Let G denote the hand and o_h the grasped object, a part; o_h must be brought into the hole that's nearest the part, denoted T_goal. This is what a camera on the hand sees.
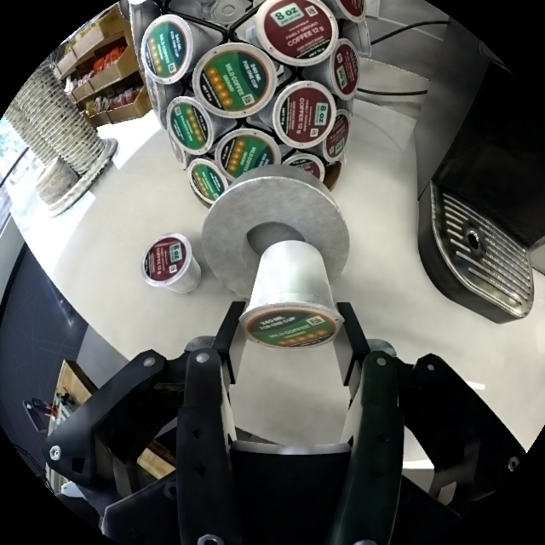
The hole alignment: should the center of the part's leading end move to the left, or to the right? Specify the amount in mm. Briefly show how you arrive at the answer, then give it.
Leading end at (291, 261), hole at (274, 252)
Gap along the axis ≈ 8.5 mm
Pushed straight in, it lands at (291, 253)
Its miss has a component of 17.9 px to the right
Scale that way ≈ 1.62 px/mm
Offset = 17.9 / 1.62 = 11.0 mm
Final answer: Left, 11.0 mm

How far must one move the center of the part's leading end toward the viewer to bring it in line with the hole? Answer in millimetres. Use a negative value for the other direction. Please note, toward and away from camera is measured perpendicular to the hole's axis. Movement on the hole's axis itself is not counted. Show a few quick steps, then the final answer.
Leading end at (291, 261), hole at (274, 252)
Gap along the axis ≈ 8.5 mm
Pushed straight in, it lands at (291, 253)
Its miss has a component of 0.0 px away from the viewer
Scale that way ≈ 1.35 px/mm
Offset = 0.0 / 1.35 = 0.0 mm
Final answer: 0.0

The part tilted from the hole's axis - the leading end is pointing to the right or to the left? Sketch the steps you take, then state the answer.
Leading end at (291, 261)
30 mm back along its center line: (291, 305)
If it were straight, that would be at (291, 298)
The difference has a component of 1.7 px to the right
At about 2.04 px/mm, that's 1.7 / 2.04 = 0.8 mm
Its tail end leans asin(0.8 / 30) = 2° that way, so its leading end points to the left
Final answer: Left

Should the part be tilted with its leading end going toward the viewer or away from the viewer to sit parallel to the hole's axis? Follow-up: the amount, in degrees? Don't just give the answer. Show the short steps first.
If it were straight, the part would be seen about 36° from end-on
It's seen about 47° from end-on
Its tail end leans 47 - 36 = 11° away from the viewer, so its leading end points toward the viewer
Final answer: Away, 11 degrees
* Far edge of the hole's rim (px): (272, 277)
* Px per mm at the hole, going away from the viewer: 1.4
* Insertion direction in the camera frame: [0.08, -0.62, 0.78]
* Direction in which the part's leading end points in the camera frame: [0.06, -0.76, 0.65]
